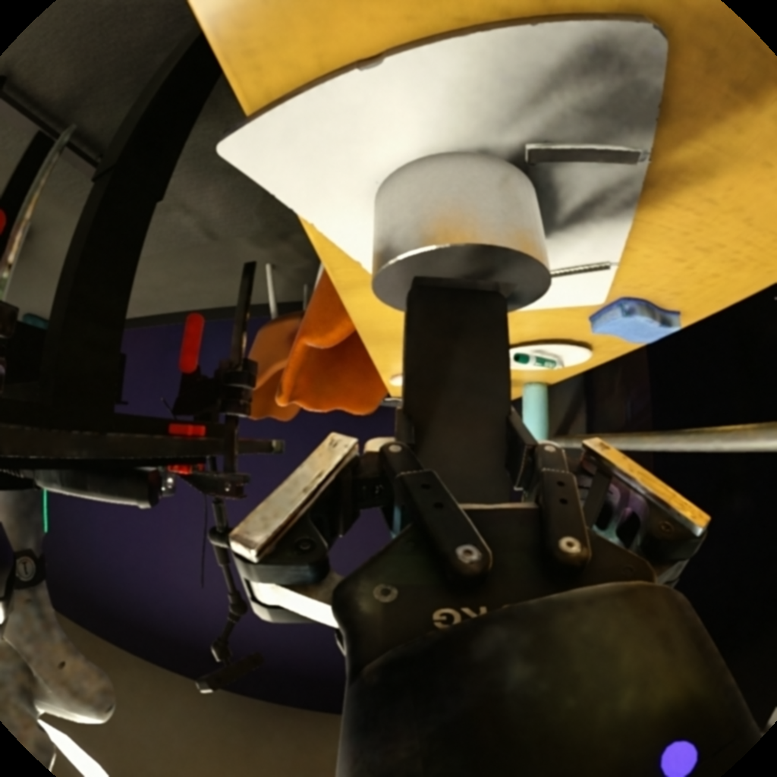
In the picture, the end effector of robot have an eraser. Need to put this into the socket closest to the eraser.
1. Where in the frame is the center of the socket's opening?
[462, 290]
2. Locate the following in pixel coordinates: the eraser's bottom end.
[453, 297]
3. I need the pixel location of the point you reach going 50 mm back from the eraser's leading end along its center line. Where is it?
[454, 389]
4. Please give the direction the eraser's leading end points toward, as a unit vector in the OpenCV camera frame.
[0.04, -0.98, 0.17]
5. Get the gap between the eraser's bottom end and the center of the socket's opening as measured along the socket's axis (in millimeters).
2 mm
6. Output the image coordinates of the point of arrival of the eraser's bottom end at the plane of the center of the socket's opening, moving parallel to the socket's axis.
[453, 293]
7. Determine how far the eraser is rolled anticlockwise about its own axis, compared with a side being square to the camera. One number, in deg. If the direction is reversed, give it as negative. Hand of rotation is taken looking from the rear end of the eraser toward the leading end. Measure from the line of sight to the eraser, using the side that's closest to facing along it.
-11
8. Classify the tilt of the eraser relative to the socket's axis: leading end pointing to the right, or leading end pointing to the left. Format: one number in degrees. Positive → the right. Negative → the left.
1
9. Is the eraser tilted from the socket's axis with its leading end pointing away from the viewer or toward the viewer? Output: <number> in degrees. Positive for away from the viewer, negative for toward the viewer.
2
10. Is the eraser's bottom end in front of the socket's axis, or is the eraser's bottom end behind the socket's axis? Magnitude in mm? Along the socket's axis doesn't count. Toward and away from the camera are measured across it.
behind, 4 mm
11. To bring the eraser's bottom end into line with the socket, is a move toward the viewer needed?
yes
